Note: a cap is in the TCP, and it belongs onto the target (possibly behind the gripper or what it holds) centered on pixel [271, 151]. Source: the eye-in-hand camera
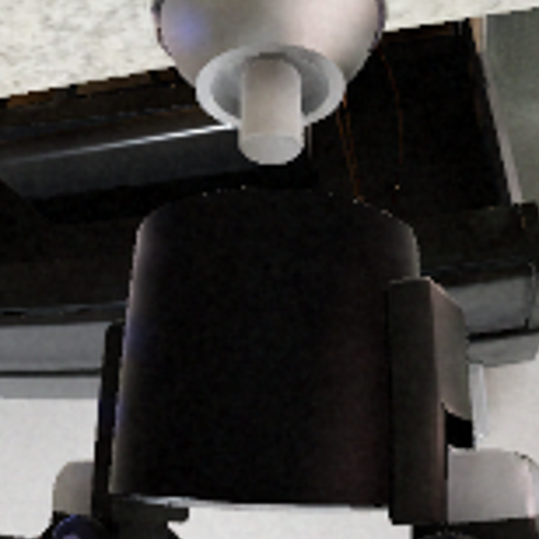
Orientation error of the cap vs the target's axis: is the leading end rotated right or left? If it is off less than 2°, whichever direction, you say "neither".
right
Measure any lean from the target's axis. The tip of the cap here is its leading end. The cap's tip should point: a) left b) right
a
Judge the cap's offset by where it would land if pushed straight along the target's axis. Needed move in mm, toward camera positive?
6.5 mm
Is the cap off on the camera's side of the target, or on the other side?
the other side
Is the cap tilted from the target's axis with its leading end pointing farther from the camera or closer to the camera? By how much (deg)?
closer, 1°
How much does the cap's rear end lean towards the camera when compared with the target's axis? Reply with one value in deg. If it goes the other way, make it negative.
-1
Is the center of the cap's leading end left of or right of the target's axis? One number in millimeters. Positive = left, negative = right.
-0.4
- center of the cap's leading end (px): (276, 251)
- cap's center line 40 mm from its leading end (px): (269, 469)
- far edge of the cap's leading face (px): (278, 295)
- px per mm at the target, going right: 5.3
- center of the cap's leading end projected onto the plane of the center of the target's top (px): (274, 167)
